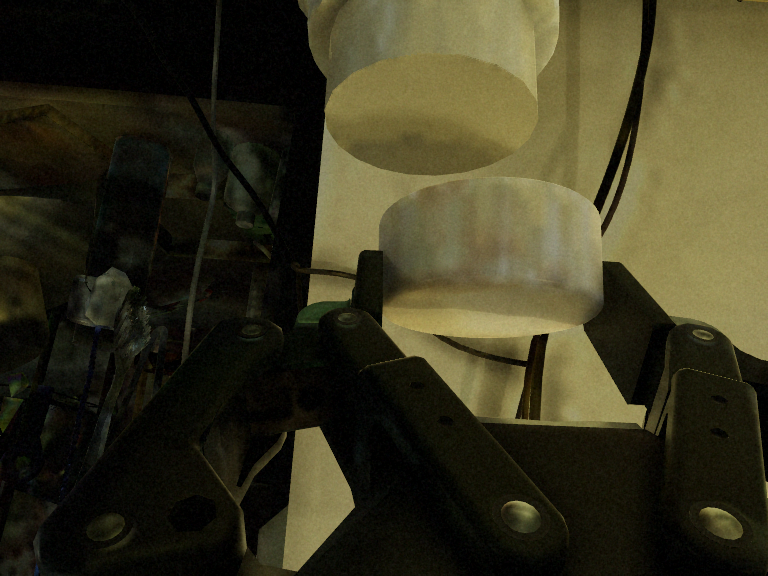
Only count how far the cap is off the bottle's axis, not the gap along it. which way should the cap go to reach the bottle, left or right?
left
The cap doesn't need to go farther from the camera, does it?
No, it doesn't.
